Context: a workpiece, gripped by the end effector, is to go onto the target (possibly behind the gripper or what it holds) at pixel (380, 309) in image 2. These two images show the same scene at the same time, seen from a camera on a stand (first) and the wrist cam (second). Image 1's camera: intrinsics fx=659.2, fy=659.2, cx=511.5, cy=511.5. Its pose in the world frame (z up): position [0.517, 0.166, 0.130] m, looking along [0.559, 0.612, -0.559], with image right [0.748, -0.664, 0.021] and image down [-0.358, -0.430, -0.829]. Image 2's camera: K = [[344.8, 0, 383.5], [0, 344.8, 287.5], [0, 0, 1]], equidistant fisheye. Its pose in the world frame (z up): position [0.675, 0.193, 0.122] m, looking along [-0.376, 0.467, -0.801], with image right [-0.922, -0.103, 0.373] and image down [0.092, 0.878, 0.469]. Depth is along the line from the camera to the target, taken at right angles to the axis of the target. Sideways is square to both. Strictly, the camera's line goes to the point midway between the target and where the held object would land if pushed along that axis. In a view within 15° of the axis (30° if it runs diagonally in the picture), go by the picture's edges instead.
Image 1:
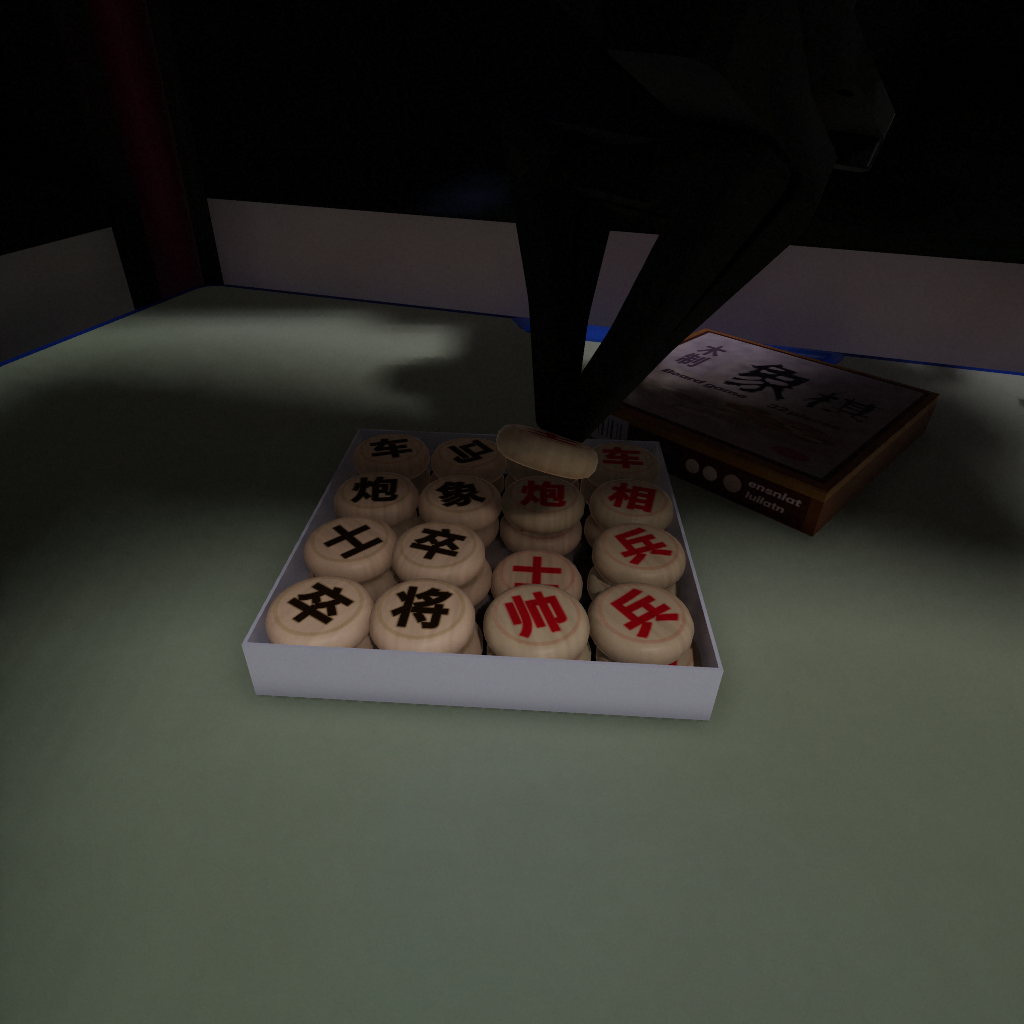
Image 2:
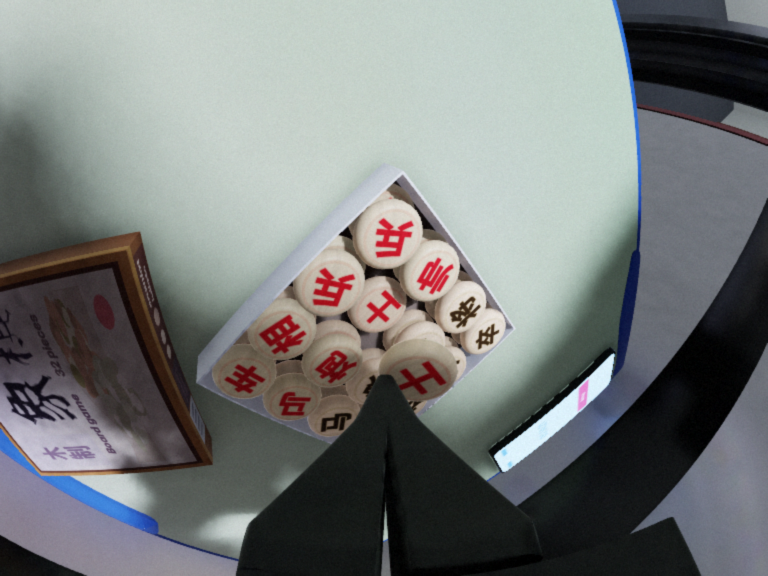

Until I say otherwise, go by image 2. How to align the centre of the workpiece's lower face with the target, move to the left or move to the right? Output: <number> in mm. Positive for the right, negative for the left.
0.2
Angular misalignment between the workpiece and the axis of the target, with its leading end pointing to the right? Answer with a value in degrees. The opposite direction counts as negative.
24
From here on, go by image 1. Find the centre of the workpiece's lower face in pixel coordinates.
(542, 466)
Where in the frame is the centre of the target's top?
(537, 572)
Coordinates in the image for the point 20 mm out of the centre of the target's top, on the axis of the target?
(540, 515)
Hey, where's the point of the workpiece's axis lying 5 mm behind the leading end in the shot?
(548, 447)
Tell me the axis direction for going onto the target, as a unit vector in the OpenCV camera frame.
[-0.02, 0.83, 0.56]
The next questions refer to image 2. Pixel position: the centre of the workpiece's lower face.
(417, 363)
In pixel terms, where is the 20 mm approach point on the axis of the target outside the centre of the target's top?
(400, 337)
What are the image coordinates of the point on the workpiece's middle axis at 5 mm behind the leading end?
(417, 373)
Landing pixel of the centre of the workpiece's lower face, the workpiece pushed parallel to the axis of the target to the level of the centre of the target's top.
(380, 310)
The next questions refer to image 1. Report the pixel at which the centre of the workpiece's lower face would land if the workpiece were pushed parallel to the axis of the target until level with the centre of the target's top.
(536, 572)
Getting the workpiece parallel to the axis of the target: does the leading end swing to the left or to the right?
Right
